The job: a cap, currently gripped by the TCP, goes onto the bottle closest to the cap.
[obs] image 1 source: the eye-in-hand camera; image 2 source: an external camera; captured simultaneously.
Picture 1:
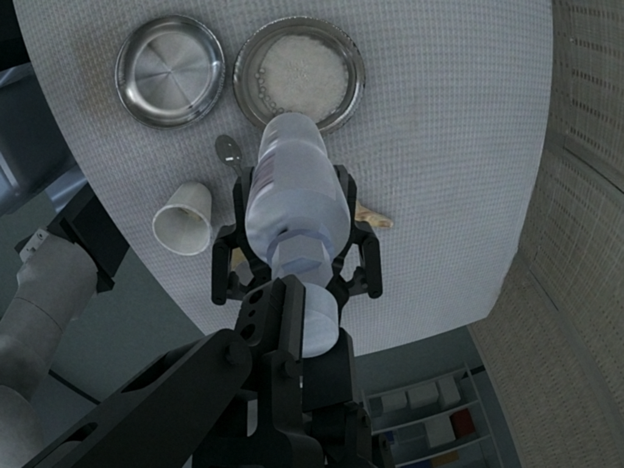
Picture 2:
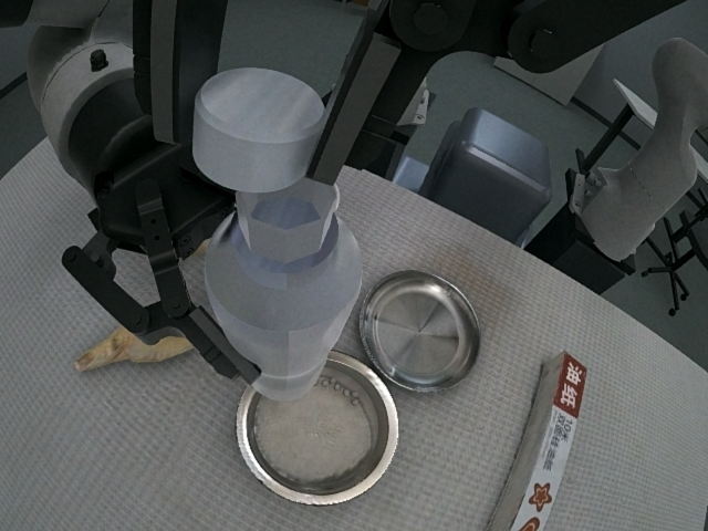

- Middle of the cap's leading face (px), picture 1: [302, 308]
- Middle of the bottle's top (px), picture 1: [302, 277]
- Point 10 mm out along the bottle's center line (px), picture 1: [304, 296]
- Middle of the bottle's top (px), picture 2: [286, 193]
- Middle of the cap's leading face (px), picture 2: [252, 149]
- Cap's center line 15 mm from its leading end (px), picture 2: [262, 101]
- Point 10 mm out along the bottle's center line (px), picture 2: [287, 163]
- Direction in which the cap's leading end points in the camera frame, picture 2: [-0.35, 0.50, 0.79]
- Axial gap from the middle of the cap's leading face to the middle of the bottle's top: 6 mm
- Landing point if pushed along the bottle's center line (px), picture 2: [252, 165]
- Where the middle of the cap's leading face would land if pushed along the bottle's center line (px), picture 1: [301, 298]
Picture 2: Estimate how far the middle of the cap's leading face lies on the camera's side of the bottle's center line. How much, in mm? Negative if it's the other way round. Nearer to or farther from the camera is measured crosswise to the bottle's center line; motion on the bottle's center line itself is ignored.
-11
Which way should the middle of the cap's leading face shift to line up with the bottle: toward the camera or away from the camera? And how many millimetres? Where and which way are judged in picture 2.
Toward, 11 mm
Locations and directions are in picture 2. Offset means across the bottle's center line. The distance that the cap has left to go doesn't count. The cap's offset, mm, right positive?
-9 mm
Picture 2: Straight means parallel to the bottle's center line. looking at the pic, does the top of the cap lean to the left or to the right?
right
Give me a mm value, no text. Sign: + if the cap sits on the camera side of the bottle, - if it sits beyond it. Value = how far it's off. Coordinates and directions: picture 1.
-14
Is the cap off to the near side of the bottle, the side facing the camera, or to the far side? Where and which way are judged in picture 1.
far
